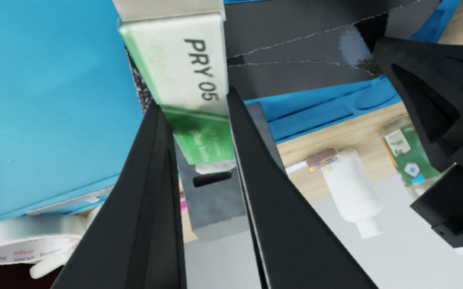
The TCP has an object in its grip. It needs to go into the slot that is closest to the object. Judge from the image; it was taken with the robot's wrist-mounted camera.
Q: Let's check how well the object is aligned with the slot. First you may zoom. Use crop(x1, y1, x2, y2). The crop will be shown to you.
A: crop(140, 50, 320, 230)
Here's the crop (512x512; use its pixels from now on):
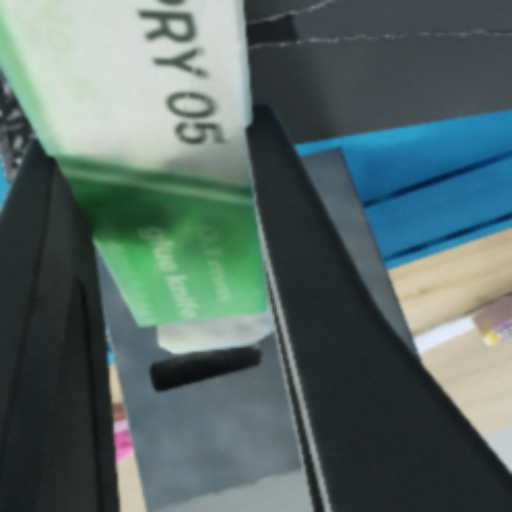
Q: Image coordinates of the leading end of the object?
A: (216, 349)
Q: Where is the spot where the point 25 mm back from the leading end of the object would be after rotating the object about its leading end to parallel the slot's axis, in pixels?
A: (202, 292)
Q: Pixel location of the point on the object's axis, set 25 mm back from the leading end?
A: (201, 292)
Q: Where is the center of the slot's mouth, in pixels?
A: (207, 364)
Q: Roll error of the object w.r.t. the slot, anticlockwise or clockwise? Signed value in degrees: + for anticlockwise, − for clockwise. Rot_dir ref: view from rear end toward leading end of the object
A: -7
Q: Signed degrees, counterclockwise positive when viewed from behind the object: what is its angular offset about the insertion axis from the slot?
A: -7
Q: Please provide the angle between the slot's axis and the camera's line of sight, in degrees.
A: 20
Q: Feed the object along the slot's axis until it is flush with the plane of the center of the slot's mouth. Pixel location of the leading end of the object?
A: (225, 389)
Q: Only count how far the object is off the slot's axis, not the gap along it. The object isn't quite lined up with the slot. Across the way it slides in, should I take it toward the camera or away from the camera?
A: away
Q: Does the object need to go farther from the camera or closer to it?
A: Farther from the camera, by 6.4 mm.
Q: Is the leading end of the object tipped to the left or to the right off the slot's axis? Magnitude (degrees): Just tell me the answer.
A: 0 deg
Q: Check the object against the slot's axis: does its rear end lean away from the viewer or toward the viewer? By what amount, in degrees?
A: 0 deg
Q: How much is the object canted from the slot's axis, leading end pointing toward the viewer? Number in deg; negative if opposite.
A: 0
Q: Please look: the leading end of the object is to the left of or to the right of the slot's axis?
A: Right
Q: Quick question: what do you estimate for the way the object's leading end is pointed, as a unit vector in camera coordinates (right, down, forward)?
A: [0.04, 0.43, 0.90]
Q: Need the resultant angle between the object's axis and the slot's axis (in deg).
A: 0
